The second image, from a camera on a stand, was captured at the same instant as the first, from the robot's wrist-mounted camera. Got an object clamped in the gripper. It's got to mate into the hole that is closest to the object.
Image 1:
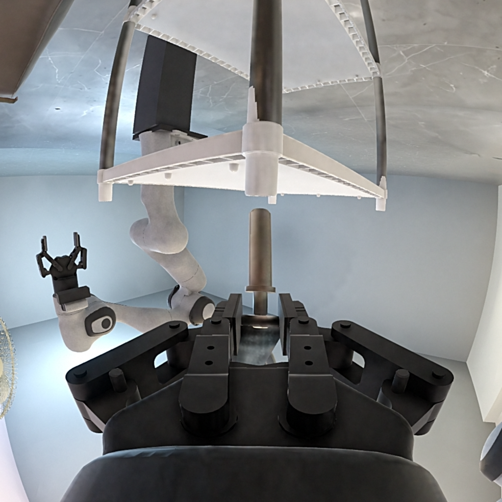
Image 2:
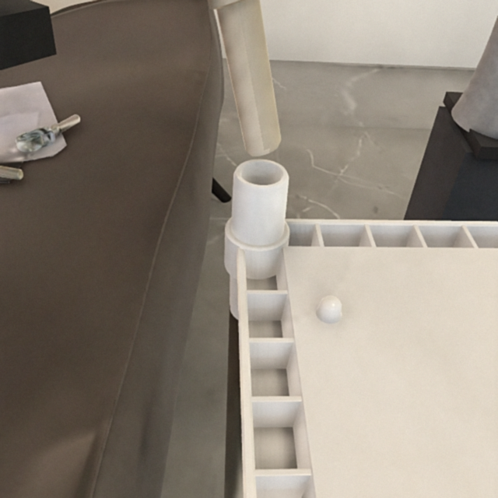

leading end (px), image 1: (259, 210)
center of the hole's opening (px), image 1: (260, 195)
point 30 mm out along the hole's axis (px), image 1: (258, 243)
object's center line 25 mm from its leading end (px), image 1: (258, 249)
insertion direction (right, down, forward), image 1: [0.03, -0.98, -0.18]
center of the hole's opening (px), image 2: (261, 172)
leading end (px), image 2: (263, 151)
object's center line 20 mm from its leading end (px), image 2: (251, 94)
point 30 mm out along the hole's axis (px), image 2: (267, 93)
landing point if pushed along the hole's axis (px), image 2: (262, 173)
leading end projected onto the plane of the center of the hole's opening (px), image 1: (260, 195)

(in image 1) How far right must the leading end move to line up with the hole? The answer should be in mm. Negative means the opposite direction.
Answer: 0

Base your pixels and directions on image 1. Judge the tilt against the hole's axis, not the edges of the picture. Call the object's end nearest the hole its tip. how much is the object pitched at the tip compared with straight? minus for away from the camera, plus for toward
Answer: -19°

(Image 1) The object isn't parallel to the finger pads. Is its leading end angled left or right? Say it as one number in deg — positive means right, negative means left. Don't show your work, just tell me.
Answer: +2

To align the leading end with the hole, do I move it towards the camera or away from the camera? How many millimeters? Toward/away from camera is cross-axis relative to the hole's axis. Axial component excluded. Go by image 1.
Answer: 0 mm

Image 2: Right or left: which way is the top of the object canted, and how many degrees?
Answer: Left, 16 degrees

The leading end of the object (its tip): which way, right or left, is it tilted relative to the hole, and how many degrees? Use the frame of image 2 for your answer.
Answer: Right, 16°
